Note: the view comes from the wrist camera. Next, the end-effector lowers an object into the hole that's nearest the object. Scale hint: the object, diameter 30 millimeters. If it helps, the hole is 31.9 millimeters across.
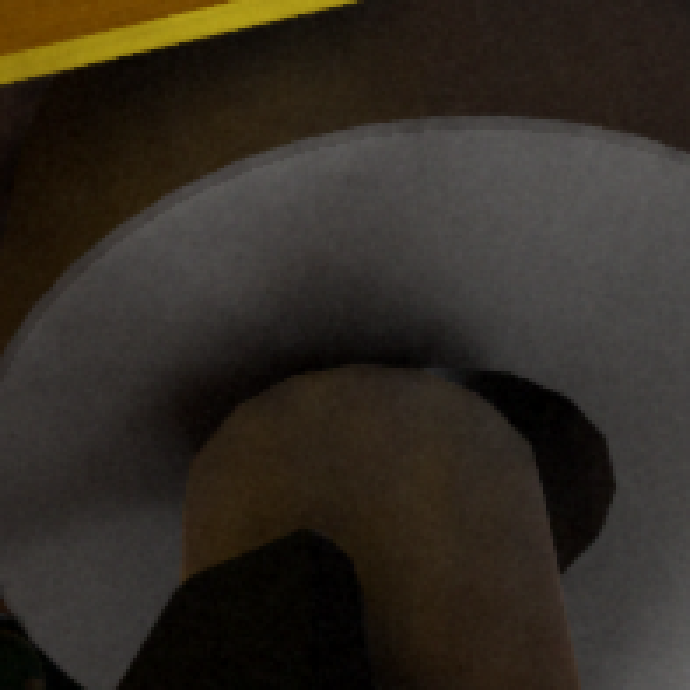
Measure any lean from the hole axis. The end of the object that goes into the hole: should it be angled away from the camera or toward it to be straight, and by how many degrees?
Away from the camera, 1.7°
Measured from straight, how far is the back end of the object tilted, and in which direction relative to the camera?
1.7°, away from the camera
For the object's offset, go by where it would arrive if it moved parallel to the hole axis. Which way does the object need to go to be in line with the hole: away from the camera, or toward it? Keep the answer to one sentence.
It needs to go away from the camera.
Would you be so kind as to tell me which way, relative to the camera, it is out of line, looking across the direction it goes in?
Toward the camera
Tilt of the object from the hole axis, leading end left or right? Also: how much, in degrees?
1.7° right
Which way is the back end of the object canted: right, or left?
It's canted left.
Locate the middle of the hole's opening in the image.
(437, 499)
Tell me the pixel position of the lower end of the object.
(360, 477)
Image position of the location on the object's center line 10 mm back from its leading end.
(368, 577)
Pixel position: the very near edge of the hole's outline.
(421, 368)
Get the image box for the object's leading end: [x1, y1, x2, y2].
[190, 354, 531, 587]
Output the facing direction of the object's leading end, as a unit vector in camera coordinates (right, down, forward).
[-0.02, -0.52, 0.85]
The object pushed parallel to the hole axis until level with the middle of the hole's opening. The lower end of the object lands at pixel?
(357, 446)
